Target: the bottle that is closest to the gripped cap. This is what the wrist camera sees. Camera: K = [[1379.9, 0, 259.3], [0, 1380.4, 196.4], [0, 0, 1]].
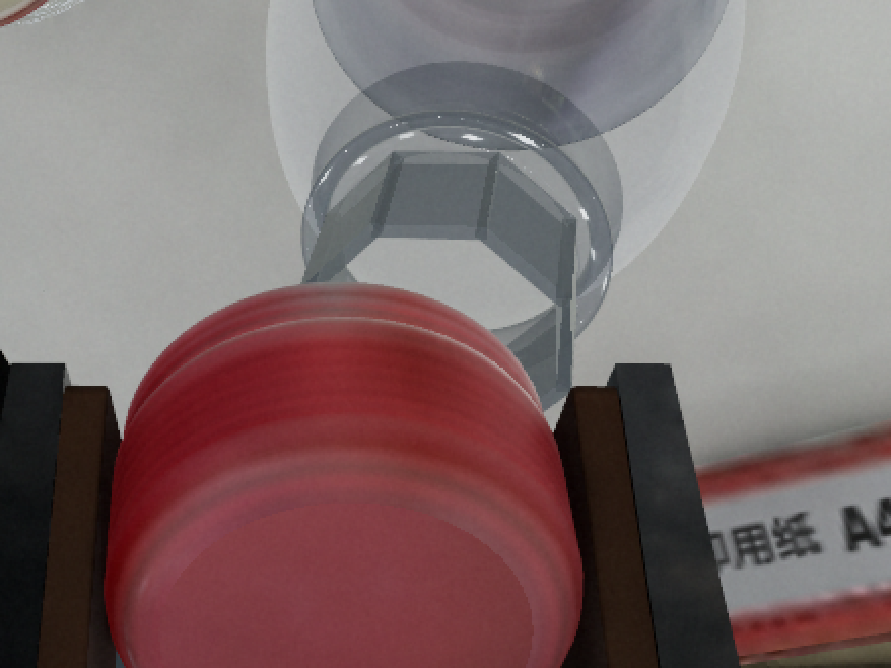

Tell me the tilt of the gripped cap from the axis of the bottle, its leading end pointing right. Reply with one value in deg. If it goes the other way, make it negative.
-13
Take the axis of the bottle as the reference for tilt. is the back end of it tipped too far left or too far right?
right
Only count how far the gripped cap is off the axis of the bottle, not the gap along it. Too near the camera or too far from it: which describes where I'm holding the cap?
Too near the camera.
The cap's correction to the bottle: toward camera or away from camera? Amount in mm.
Away from camera, 7.1 mm.
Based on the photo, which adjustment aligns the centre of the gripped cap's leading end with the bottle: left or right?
Right
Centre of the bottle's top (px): [433, 341]
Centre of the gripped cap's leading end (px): [333, 451]
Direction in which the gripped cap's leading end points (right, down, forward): [0.01, -0.51, 0.86]
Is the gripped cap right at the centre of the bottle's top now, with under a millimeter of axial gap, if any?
No
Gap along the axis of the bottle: 26.4 mm
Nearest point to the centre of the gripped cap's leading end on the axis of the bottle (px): [391, 538]
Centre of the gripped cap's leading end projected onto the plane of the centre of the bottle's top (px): [386, 264]
